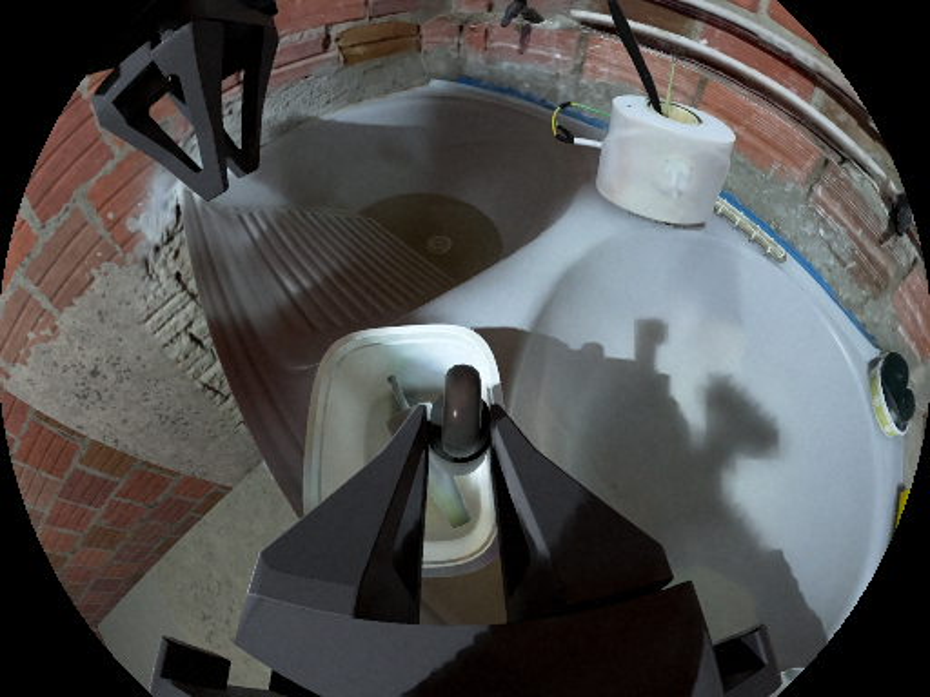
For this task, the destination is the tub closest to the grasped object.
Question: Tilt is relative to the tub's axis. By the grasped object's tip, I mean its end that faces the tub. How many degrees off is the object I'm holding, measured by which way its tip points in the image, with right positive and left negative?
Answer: -4°
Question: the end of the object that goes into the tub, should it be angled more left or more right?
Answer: right
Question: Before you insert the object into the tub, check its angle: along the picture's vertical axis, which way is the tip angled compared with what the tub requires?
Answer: Down
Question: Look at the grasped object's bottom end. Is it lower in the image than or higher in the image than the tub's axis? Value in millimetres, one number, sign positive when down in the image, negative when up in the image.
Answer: 3.4
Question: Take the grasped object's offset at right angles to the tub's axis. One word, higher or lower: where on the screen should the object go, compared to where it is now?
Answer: higher
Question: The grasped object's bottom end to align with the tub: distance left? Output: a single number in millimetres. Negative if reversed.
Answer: 24.4
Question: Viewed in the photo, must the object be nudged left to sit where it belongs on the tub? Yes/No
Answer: Yes
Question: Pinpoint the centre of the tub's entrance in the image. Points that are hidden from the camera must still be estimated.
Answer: (400, 440)
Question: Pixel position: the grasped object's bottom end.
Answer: (457, 447)
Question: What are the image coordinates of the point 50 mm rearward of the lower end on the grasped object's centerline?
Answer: (462, 394)
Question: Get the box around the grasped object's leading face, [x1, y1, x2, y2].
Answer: [428, 421, 486, 476]
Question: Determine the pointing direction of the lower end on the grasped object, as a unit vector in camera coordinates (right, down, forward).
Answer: [-0.05, 0.56, 0.83]
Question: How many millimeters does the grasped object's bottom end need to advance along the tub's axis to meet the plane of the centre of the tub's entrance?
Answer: Unclear at this size: about 0 to 11 mm. A closer look would help.
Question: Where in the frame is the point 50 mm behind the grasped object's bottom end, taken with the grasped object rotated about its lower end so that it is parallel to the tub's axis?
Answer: (449, 408)
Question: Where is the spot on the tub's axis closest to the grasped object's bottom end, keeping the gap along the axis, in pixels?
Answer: (398, 438)
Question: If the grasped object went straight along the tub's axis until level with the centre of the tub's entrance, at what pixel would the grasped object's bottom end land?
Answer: (457, 449)
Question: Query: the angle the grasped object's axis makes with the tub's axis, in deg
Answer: 6°
